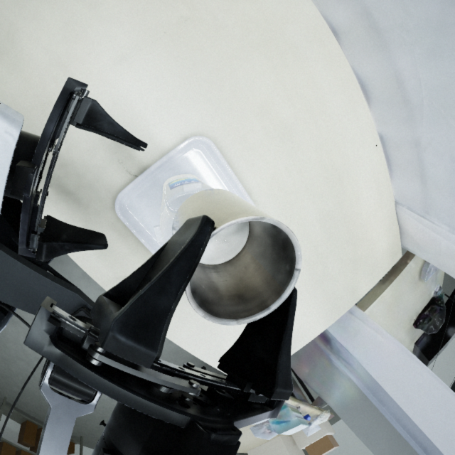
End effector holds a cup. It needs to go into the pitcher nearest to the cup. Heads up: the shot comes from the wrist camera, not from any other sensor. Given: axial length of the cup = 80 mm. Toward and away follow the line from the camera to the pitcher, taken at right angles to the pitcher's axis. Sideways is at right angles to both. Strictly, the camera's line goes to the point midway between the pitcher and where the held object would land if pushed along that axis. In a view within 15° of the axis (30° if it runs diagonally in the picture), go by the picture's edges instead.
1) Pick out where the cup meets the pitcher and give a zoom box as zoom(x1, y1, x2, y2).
zoom(130, 160, 310, 340)
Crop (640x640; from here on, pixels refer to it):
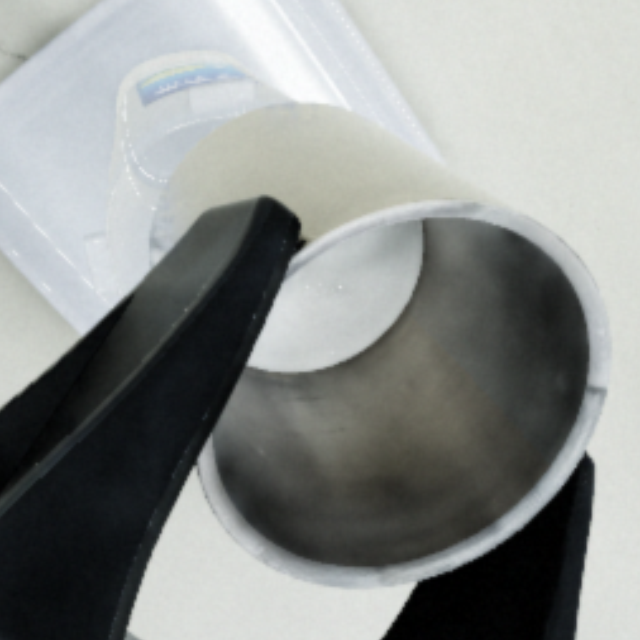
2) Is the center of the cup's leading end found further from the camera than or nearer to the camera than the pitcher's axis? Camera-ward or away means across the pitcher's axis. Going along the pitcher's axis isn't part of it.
Nearer
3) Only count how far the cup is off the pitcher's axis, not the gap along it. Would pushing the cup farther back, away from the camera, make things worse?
No
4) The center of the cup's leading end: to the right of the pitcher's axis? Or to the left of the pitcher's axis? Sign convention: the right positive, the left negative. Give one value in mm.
10
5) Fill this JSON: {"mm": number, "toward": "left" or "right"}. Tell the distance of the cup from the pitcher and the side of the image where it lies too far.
{"mm": 10, "toward": "right"}
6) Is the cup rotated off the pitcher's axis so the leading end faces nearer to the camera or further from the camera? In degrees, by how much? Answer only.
0°
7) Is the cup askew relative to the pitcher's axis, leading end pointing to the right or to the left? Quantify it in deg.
1° left
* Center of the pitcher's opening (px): [251, 246]
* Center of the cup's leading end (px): [295, 245]
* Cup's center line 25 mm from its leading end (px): [323, 285]
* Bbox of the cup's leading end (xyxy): [148, 100, 429, 375]
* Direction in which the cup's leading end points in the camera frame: [-0.30, -0.33, 0.90]
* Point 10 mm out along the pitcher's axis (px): [257, 259]
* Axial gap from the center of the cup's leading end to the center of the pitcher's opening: 29 mm
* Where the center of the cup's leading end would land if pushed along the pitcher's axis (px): [270, 208]
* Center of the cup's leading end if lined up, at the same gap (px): [272, 288]
